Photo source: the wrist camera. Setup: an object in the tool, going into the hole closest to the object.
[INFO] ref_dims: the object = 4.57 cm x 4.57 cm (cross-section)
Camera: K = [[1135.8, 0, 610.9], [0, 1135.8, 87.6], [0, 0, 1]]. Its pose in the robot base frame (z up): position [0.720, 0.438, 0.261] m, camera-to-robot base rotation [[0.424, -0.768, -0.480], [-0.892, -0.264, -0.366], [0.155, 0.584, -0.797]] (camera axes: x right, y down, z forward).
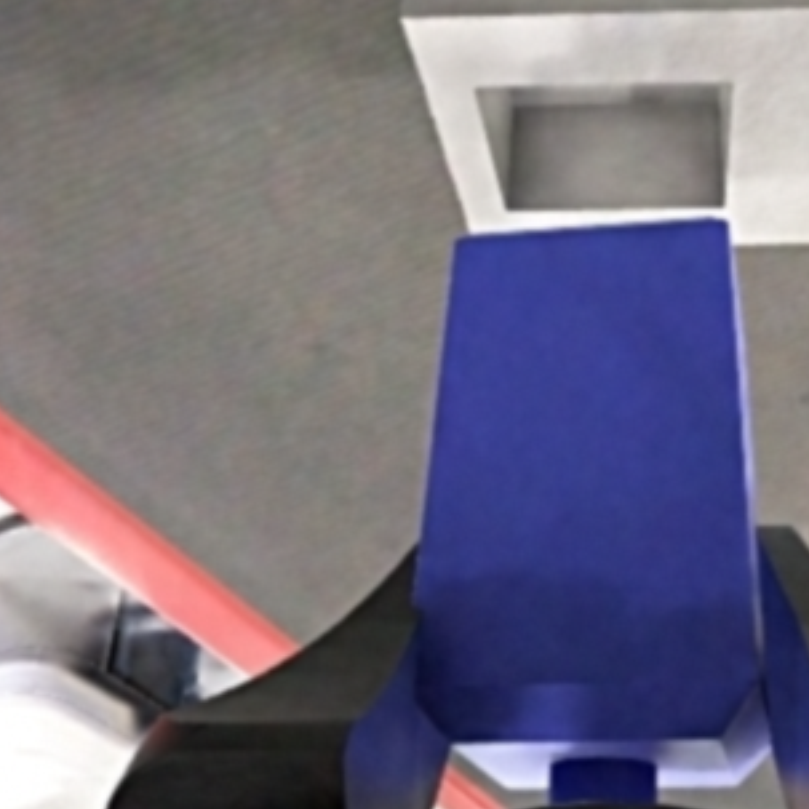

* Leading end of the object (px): [609, 287]
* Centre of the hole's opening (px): [609, 152]
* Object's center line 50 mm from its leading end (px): [605, 578]
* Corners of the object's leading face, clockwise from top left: [457, 229], [724, 210], [741, 338], [514, 352]
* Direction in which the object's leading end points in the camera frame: [0.01, -0.77, 0.64]
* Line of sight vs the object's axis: 60 degrees
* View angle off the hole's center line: 58 degrees
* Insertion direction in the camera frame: [0.01, -0.82, 0.57]
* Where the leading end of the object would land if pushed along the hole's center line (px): [611, 139]
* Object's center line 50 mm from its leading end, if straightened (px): [606, 585]
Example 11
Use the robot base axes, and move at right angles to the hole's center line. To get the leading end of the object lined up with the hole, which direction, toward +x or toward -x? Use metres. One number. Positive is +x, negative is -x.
-0.0041
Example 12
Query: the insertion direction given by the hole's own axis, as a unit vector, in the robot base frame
[0.36, 0.00, -0.93]
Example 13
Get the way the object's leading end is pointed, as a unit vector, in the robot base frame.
[0.29, -0.04, -0.96]
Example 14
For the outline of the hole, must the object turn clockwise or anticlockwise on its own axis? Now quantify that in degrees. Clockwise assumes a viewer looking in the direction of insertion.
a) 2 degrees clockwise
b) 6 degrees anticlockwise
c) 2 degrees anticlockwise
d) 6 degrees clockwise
d
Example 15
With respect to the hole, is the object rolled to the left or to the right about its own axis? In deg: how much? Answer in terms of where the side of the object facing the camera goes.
Left, 6 degrees
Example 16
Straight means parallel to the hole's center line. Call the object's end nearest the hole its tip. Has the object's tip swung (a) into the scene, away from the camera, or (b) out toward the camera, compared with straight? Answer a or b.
a
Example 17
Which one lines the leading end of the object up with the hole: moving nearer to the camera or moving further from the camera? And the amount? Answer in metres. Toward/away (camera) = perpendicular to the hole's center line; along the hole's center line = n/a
Further, 0.0048 m
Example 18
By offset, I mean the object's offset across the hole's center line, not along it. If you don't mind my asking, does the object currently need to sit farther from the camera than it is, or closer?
farther
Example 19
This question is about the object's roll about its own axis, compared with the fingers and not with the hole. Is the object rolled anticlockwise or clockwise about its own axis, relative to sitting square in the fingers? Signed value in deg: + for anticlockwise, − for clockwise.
7
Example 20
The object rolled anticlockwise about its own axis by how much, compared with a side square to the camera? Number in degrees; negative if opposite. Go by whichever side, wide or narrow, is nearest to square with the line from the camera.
9
